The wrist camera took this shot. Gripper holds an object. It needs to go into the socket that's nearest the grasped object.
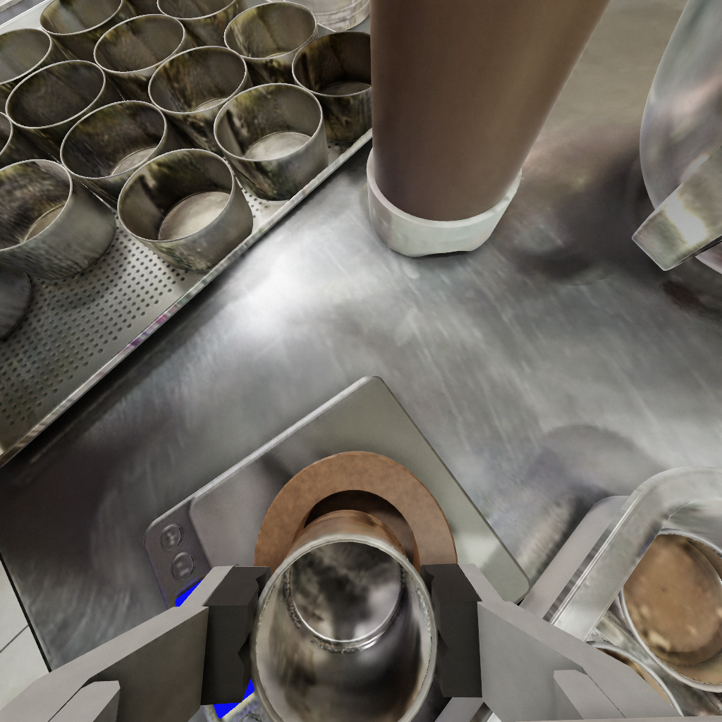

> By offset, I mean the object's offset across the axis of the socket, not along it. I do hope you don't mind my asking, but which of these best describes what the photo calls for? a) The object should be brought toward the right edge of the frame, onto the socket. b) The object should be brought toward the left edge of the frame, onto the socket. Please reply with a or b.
a

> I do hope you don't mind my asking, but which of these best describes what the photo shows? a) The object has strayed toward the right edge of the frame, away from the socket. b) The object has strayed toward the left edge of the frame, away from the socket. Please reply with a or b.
b

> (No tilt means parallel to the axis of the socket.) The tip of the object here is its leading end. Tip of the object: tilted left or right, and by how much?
Left by 7°

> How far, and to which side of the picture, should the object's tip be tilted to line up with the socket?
7° to the right

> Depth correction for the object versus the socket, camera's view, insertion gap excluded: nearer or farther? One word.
nearer

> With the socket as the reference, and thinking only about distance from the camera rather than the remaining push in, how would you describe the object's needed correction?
Closer to the camera

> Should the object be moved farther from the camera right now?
No

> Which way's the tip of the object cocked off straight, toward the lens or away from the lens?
Toward

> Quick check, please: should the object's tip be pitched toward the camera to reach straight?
No

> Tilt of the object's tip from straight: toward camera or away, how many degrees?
Toward, 5°
